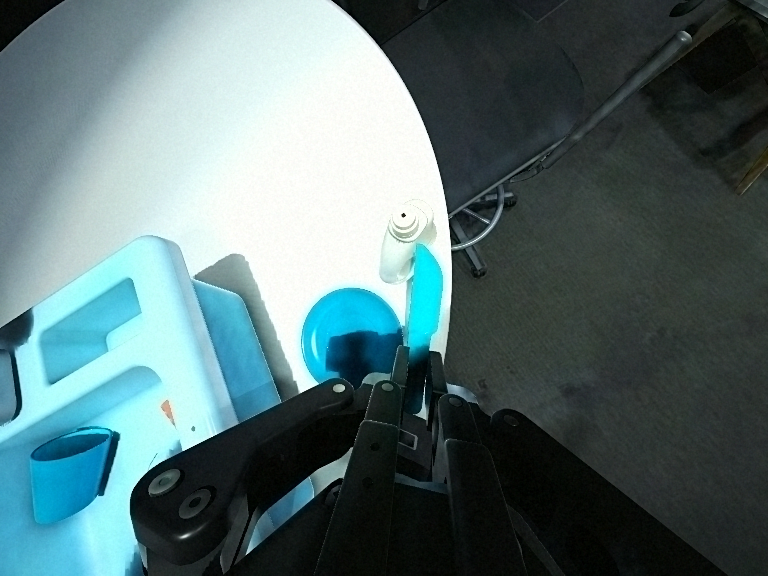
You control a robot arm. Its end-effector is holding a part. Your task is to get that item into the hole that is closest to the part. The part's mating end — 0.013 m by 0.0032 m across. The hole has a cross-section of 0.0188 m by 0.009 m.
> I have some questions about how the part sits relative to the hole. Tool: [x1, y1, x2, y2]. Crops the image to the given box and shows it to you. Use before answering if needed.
[330, 340, 480, 490]
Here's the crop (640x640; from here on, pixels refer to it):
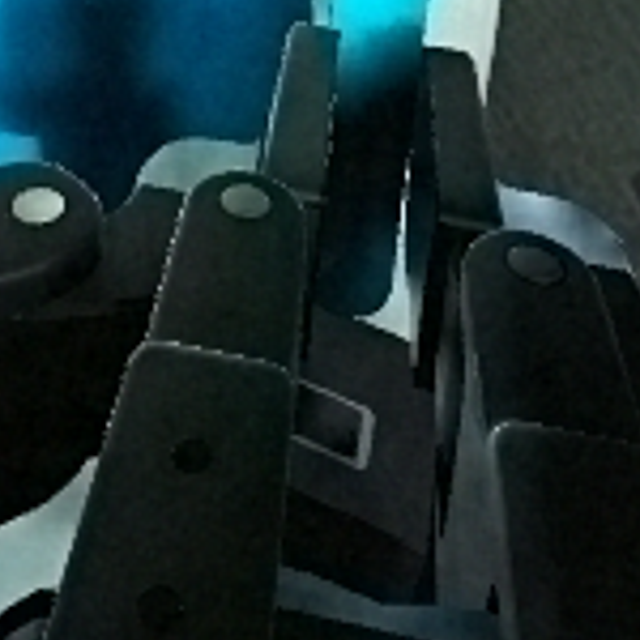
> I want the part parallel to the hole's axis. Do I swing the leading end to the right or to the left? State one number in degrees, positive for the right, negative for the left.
-10
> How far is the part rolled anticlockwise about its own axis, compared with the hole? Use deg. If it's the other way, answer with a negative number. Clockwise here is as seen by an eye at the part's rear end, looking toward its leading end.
5
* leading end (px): (343, 311)
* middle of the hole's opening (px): (300, 409)
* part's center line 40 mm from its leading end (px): (371, 67)
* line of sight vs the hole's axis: 44°
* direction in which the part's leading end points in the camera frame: [-0.07, 0.97, 0.24]
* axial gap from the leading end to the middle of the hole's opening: 18.9 mm
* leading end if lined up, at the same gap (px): (332, 311)
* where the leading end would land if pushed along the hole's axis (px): (311, 409)
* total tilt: 10°
